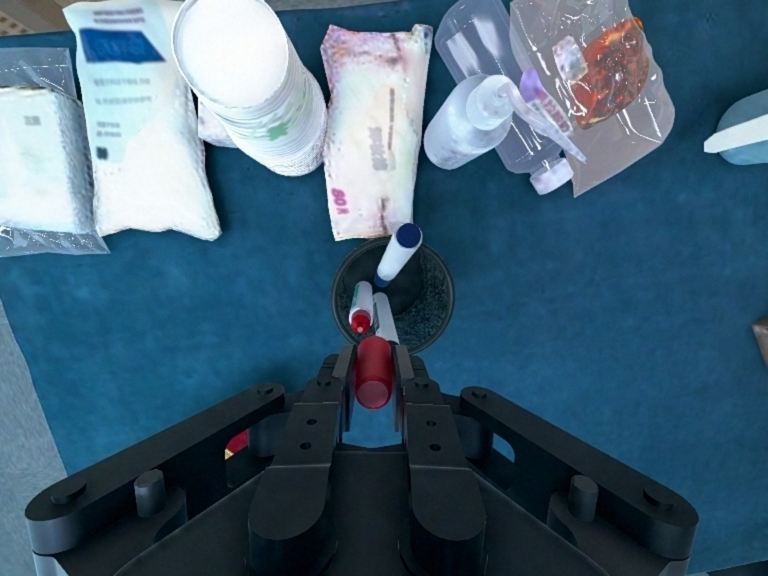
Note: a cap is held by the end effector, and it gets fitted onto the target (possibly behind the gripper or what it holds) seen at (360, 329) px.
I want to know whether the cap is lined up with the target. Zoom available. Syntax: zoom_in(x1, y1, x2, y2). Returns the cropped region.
zoom_in(340, 310, 440, 410)
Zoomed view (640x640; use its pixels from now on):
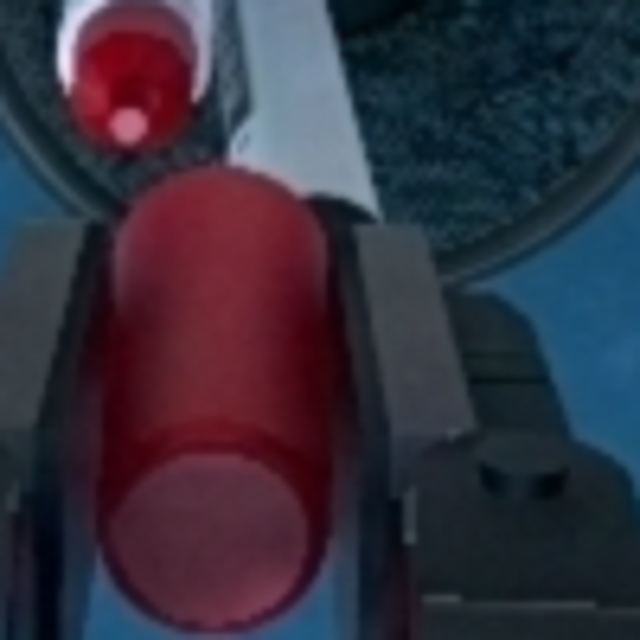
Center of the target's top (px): (130, 125)
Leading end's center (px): (221, 267)
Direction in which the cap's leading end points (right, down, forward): [-0.02, -0.18, 0.98]
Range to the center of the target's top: 19.9 cm
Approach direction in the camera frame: [-0.08, -0.19, 0.98]
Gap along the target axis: 29 mm
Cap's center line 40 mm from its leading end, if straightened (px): (254, 513)
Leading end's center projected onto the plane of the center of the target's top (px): (205, 150)
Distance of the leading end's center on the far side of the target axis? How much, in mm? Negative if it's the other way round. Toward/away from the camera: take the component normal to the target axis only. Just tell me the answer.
3
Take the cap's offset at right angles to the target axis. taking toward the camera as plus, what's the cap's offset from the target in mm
-3 mm
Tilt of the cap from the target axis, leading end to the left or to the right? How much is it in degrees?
Right, 4°
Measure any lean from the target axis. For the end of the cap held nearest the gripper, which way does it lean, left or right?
left
